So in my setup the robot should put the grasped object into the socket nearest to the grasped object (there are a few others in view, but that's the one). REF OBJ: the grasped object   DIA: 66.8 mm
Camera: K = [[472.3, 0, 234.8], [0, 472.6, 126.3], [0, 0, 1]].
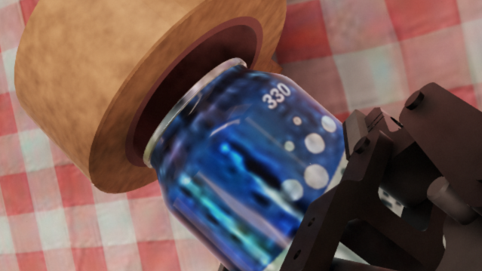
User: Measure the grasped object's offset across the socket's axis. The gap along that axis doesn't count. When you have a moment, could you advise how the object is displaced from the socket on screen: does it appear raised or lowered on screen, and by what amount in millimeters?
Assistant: Lowered, 5.9 mm
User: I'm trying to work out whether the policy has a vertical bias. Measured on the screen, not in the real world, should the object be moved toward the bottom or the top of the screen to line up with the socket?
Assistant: Top
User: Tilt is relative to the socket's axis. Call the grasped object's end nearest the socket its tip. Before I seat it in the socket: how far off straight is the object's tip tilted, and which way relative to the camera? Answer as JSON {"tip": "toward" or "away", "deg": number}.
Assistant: {"tip": "toward", "deg": 7}
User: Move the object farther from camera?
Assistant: Yes
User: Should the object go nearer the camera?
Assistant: No
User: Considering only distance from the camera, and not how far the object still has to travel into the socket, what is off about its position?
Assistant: It is too close to the camera
